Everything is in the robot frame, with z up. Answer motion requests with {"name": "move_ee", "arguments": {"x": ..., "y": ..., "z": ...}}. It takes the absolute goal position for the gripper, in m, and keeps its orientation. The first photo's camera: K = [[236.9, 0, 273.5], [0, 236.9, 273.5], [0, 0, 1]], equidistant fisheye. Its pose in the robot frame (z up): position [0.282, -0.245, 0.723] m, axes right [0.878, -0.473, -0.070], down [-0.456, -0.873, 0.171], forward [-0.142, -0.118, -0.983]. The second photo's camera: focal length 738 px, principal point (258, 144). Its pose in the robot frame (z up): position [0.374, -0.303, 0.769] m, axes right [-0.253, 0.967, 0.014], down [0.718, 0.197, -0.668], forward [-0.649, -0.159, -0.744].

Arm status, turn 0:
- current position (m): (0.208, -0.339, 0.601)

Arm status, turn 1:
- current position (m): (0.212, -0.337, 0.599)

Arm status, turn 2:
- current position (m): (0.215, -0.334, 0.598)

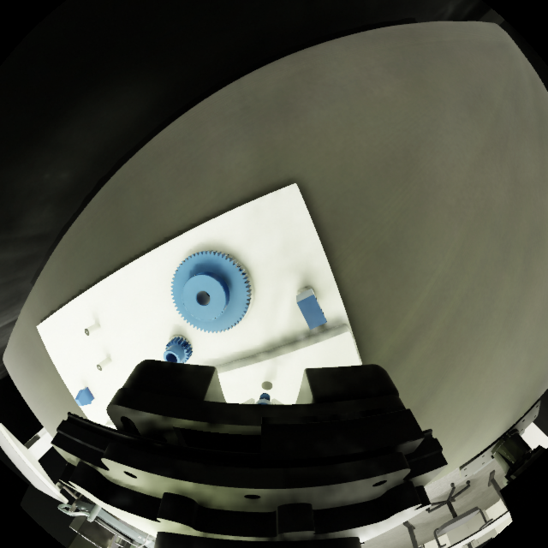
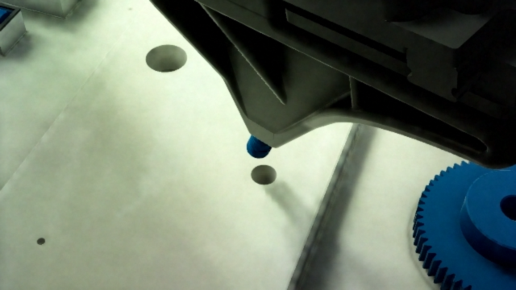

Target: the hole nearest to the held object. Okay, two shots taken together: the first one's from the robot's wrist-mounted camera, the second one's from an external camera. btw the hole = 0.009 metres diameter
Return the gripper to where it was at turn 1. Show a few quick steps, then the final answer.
Now at (0.215, -0.334, 0.598)
Move by (-0.003, -0.003, 0.001)
x: 0.215 - 0.003 = 0.212
y: -0.334 - 0.003 = -0.337
z: 0.598 + 0.001 = 0.599
So: {"name": "move_ee", "arguments": {"x": 0.212, "y": -0.337, "z": 0.599}}
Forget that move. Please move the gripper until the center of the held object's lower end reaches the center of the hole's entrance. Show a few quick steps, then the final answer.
Now at (0.215, -0.334, 0.598)
Move by (0.002, 0.003, -0.011)
x: 0.215 + 0.002 = 0.217
y: -0.334 + 0.003 = -0.331
z: 0.598 - 0.011 = 0.587
So: {"name": "move_ee", "arguments": {"x": 0.217, "y": -0.331, "z": 0.587}}
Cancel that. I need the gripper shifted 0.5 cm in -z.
{"name": "move_ee", "arguments": {"x": 0.215, "y": -0.334, "z": 0.593}}
